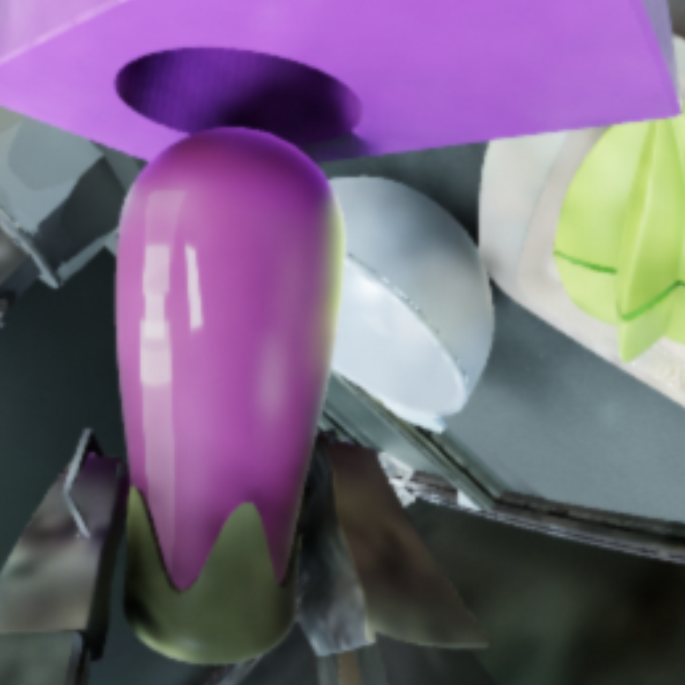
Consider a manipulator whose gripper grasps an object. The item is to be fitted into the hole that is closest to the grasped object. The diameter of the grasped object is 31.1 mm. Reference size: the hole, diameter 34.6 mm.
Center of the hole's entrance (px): (238,104)
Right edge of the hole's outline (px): (360,121)
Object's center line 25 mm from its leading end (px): (227,308)
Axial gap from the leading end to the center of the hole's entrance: 3 mm
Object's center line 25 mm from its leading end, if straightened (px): (215,307)
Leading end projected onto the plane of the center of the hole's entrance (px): (240,115)
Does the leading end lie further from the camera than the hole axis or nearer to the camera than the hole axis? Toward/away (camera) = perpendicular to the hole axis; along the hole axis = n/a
Further
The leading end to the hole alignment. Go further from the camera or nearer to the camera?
Nearer
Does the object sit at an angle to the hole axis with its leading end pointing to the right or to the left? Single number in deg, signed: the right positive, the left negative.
-4
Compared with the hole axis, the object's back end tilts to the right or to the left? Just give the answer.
Right
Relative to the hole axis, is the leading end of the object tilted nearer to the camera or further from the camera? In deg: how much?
0 deg
